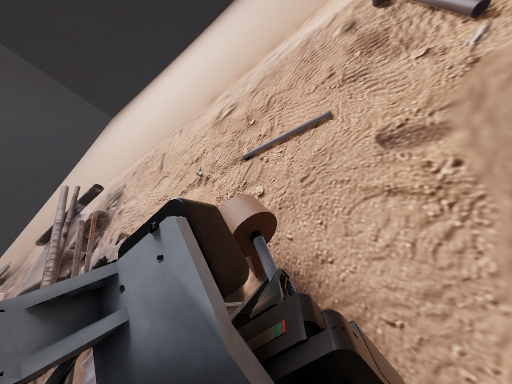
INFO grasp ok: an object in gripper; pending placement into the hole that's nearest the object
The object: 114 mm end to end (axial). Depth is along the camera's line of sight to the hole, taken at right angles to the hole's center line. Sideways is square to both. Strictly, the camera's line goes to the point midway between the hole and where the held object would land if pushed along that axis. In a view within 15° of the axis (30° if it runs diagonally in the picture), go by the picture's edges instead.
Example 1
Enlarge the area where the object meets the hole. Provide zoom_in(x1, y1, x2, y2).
zoom_in(230, 200, 330, 300)
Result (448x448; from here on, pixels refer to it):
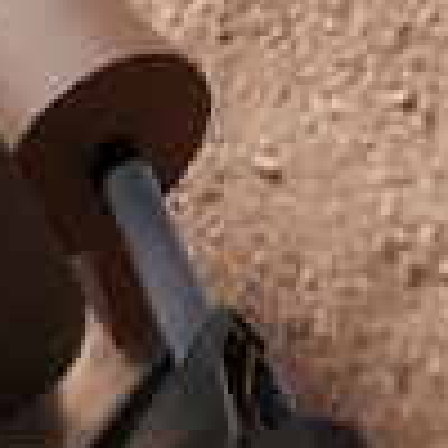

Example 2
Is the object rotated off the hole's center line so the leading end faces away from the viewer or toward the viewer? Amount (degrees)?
3 degrees toward

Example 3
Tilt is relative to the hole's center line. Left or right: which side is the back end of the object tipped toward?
Left

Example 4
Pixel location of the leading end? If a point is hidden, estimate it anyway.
x=126, y=177

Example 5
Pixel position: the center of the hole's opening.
x=113, y=160

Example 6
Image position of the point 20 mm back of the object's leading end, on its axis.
x=158, y=250

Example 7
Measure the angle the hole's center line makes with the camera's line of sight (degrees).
56

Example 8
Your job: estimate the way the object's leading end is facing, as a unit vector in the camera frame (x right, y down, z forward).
[-0.35, -0.64, 0.69]

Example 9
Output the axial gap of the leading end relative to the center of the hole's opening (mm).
6

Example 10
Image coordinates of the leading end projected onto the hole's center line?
x=126, y=177

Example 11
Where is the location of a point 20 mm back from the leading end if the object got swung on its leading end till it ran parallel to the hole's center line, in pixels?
x=175, y=235

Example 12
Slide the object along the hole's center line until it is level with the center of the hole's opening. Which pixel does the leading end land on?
x=113, y=160
